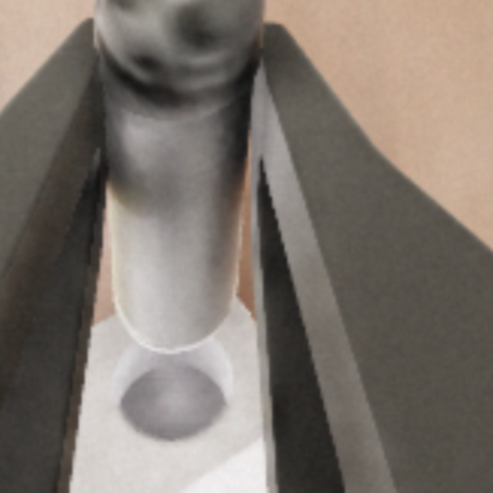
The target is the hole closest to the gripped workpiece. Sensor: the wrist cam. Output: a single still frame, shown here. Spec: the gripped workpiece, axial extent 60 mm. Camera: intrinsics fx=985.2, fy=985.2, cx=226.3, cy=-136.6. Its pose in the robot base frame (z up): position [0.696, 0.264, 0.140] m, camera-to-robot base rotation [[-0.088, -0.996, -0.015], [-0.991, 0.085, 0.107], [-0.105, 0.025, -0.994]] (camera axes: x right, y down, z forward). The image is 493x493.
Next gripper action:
It's lined up and straight, so guide it straight in.
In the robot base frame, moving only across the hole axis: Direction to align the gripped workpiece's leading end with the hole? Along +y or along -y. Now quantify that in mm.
-y, 0.2 mm
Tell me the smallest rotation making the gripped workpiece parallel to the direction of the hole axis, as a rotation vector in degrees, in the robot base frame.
[0, 1, 0]
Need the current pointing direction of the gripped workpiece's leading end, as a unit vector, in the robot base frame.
[-0.82, 0.17, -0.56]
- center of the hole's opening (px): (172, 379)
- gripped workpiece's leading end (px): (173, 305)
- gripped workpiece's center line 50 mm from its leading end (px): (174, 42)
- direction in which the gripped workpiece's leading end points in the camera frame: [-0.03, 0.81, 0.58]
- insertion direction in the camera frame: [-0.04, 0.82, 0.57]
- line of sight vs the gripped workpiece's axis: 30 deg
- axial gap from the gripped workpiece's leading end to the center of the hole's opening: 18.0 mm
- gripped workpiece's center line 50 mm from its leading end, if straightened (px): (180, 36)
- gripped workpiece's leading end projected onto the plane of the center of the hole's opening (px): (171, 376)
